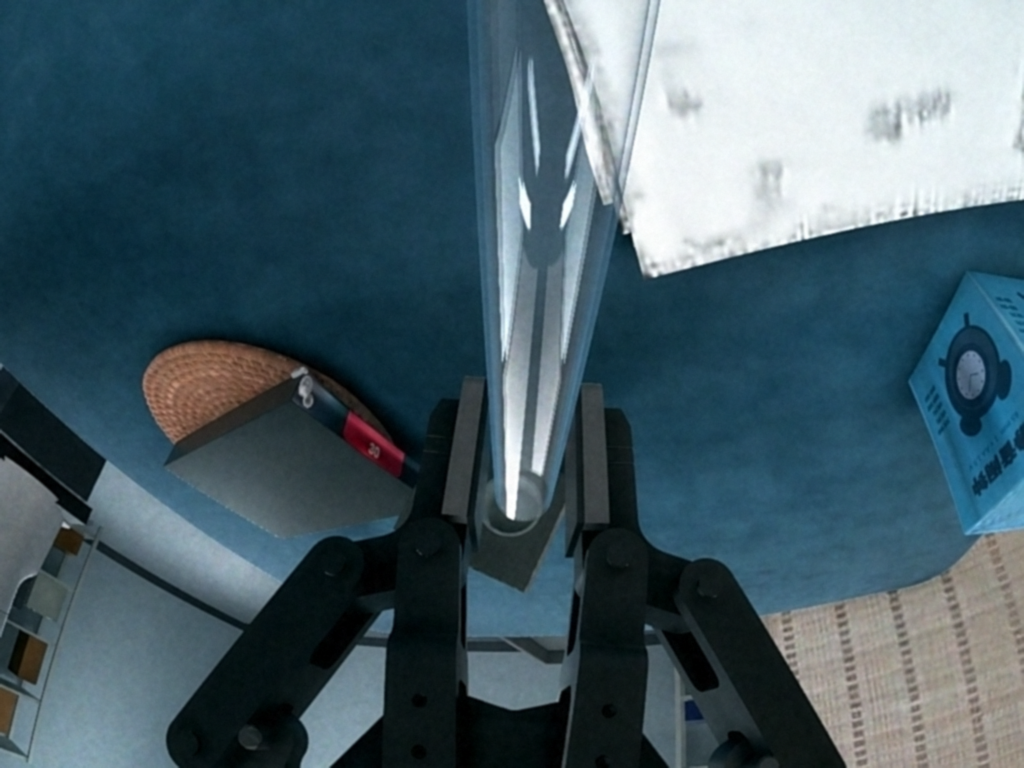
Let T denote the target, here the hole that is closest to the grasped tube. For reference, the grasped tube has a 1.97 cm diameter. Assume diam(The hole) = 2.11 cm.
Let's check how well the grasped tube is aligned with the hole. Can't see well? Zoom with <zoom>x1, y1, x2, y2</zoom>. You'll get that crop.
<zoom>440, 400, 640, 600</zoom>
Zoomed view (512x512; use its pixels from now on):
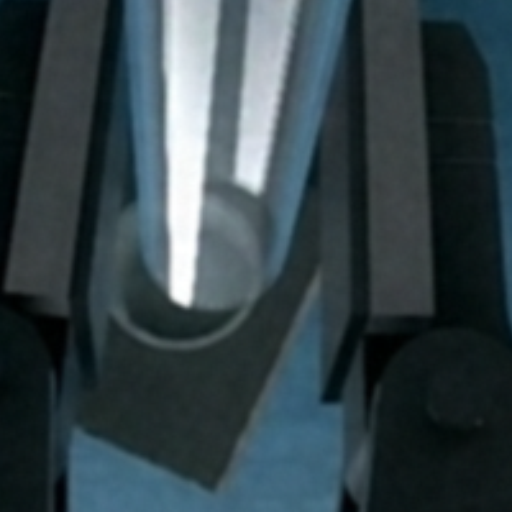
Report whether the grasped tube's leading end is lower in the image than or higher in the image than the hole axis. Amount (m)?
Higher, 0.002 m
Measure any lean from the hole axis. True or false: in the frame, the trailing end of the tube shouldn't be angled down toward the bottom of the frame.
False
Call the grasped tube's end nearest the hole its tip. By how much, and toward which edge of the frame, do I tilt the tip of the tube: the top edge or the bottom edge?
7° toward the top edge
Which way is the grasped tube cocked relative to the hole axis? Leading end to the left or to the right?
Left
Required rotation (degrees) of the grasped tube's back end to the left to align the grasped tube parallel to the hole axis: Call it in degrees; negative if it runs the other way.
4
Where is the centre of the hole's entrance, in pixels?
x=179, y=267
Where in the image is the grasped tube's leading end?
x=214, y=242
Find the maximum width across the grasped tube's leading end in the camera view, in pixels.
144 px
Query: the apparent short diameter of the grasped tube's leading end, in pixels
136 px
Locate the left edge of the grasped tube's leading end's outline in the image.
x=141, y=241
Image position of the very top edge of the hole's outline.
x=179, y=195
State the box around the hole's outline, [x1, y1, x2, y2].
[106, 196, 253, 340]
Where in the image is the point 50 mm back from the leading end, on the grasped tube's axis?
x=227, y=95
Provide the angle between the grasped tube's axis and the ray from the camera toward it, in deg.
18°
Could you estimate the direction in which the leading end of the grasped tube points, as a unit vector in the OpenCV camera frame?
[-0.01, 0.49, 0.87]
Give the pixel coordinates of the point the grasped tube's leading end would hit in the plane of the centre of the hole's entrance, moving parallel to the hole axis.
x=216, y=252
